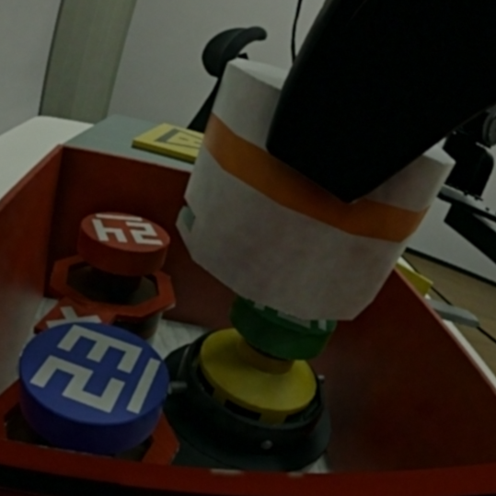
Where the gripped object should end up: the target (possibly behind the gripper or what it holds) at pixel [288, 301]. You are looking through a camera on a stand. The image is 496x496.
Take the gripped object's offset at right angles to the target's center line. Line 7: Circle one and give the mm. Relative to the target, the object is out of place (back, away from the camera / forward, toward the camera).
Back, away from the camera, 2.0 mm

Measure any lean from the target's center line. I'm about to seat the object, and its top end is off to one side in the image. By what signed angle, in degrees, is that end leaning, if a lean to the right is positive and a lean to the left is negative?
3°

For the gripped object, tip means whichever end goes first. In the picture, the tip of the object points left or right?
left

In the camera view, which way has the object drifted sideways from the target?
To the left

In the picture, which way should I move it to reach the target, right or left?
right

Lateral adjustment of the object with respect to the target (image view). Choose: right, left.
Right

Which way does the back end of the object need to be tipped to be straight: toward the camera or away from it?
The back end needs to be tipped away from the camera.

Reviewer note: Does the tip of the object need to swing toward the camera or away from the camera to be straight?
The tip needs to swing 7° toward the camera.

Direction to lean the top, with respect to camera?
Away from the camera.
